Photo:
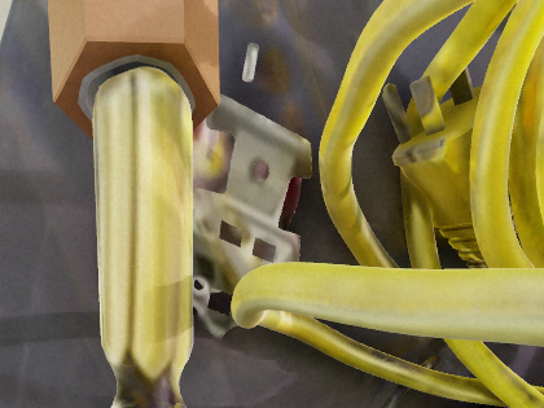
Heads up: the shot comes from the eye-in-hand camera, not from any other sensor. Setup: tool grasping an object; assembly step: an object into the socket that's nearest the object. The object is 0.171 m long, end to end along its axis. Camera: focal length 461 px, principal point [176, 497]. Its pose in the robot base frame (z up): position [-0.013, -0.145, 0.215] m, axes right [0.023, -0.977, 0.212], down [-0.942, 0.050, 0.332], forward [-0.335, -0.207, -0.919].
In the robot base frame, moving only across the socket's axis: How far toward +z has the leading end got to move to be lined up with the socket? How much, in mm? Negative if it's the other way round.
-4.9
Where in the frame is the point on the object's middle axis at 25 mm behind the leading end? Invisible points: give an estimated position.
[145, 234]
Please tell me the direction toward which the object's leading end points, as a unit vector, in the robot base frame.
[0.99, 0.00, -0.17]
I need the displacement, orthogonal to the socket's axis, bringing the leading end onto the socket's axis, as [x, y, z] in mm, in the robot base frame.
[-1.2, 0.2, -4.9]
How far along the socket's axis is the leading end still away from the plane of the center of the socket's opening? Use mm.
0.2 mm
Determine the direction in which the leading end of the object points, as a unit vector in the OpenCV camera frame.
[-0.01, -0.98, -0.18]
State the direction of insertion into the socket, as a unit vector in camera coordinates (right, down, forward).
[-0.03, -0.99, -0.10]
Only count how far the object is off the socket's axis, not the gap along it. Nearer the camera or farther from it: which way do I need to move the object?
Farther from it.
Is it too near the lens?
Yes
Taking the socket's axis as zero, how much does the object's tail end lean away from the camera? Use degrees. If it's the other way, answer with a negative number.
4
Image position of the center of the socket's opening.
[137, 104]
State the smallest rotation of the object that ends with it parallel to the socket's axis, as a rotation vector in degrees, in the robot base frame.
[0, 4, 0]
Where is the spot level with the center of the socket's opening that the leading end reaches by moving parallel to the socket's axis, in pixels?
[141, 84]
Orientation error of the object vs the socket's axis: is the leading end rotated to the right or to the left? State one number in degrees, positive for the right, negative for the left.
1
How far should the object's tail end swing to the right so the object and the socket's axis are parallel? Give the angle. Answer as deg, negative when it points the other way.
1
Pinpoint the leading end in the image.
[141, 85]
